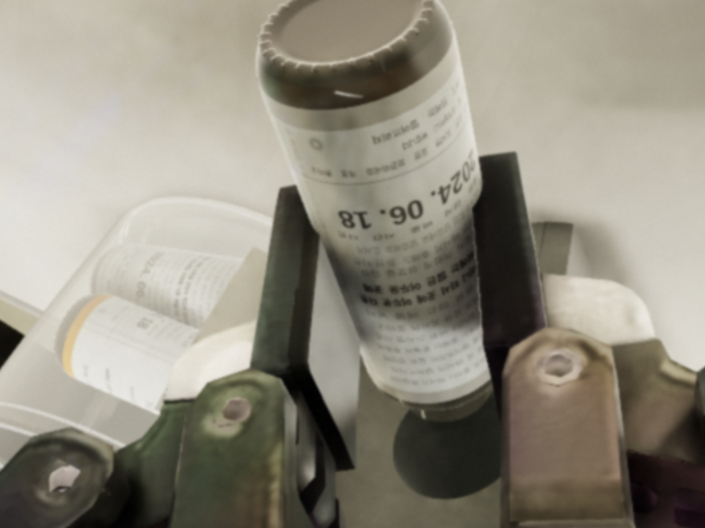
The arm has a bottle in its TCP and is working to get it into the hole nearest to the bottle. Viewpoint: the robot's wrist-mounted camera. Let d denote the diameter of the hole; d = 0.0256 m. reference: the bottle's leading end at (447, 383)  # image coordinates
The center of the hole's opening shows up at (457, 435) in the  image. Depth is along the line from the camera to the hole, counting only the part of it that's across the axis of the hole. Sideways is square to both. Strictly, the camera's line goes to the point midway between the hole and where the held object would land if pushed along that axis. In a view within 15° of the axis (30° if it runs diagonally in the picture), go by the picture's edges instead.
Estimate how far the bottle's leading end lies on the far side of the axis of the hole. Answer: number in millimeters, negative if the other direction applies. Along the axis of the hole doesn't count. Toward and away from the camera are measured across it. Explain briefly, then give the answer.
Leading end at (447, 383), hole at (457, 435)
Gap along the axis ≈ 11.9 mm
Pushed straight in, it lands at (471, 421)
Its miss has a component of 4.8 px further from the camera
Scale that way ≈ 4.3 px/mm
Offset = 4.8 / 4.3 = 1.1 mm
So: 1.1
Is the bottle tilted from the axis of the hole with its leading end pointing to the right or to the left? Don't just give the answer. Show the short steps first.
Leading end at (447, 383)
50 mm back along its center line: (383, 155)
If it were straight, that would be at (312, 169)
The difference has a component of 66.2 px to the right
At about 7.51 px/mm, that's 66.2 / 7.51 = 8.8 mm
Its tail end leans asin(8.8 / 50) = 10° that way, so its leading end points to the left
So: Left
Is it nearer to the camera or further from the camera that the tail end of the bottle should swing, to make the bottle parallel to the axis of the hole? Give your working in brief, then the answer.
If it were straight, the bottle would be seen about 43° from end-on
It's seen about 38° from end-on
Its tail end leans 43 - 38 = 5° nearer to the camera, so its leading end points further from the camera
So: Further
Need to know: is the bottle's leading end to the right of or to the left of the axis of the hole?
Right
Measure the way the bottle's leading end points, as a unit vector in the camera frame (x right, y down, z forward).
[0.20, 0.66, 0.72]
